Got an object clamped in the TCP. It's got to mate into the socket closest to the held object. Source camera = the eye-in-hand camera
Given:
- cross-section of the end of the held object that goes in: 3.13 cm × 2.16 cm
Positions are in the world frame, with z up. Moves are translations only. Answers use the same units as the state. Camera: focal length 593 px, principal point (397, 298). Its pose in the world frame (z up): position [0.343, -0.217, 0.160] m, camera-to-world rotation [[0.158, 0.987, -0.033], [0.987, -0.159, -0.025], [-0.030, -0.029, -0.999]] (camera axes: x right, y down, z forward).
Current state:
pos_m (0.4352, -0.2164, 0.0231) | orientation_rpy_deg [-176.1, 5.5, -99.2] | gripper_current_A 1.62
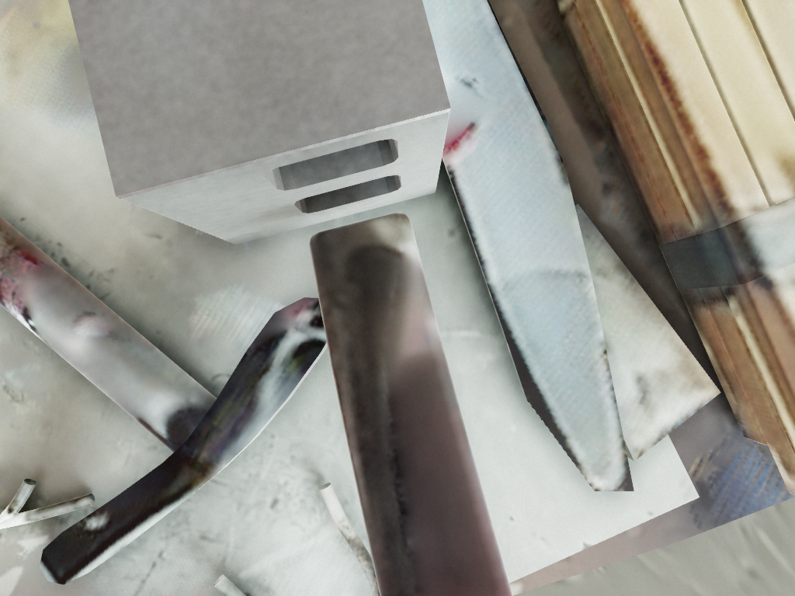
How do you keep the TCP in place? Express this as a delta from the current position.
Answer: (0.0000, 0.0000, 0.0000)

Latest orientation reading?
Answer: [-176.1, 5.5, -99.2]
